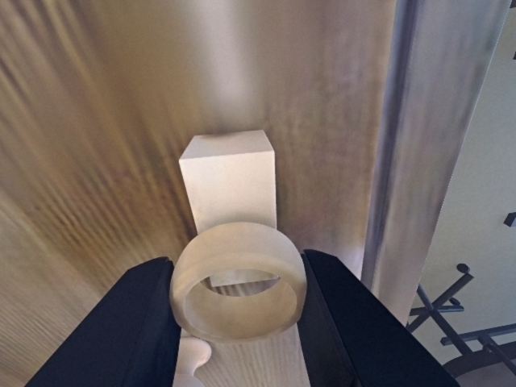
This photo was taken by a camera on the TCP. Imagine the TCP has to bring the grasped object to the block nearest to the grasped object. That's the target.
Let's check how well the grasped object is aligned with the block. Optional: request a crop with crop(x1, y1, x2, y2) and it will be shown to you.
crop(120, 60, 370, 310)
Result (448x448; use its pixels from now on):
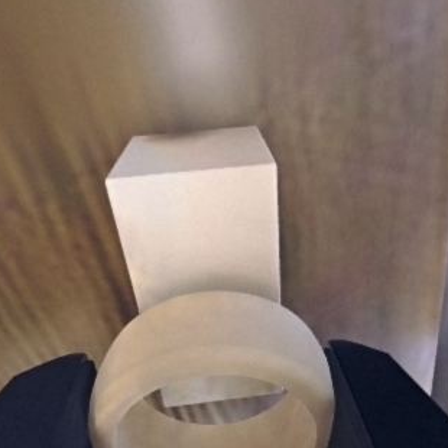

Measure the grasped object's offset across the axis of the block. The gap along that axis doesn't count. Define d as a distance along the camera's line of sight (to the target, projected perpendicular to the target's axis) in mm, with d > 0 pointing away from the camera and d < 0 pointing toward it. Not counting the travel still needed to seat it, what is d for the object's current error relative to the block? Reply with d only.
8.0

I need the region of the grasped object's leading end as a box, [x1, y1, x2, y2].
[107, 287, 319, 436]

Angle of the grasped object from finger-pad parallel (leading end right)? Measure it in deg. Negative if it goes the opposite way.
0.7

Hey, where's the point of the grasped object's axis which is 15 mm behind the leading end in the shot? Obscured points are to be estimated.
[217, 444]

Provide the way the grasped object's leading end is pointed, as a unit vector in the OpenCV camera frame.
[-0.08, -0.49, 0.87]

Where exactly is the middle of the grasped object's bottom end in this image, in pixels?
[216, 371]

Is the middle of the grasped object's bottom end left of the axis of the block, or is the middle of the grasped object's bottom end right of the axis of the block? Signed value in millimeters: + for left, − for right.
-0.7

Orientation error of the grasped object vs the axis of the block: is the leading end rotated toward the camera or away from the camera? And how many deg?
Away, 0.1°

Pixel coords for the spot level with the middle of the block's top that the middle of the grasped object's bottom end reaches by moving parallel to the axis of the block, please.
[215, 336]

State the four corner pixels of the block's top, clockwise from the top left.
[103, 178], [280, 163], [283, 394], [162, 408]

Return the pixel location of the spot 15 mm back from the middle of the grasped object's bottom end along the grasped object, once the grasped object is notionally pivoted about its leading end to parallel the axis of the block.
[218, 444]
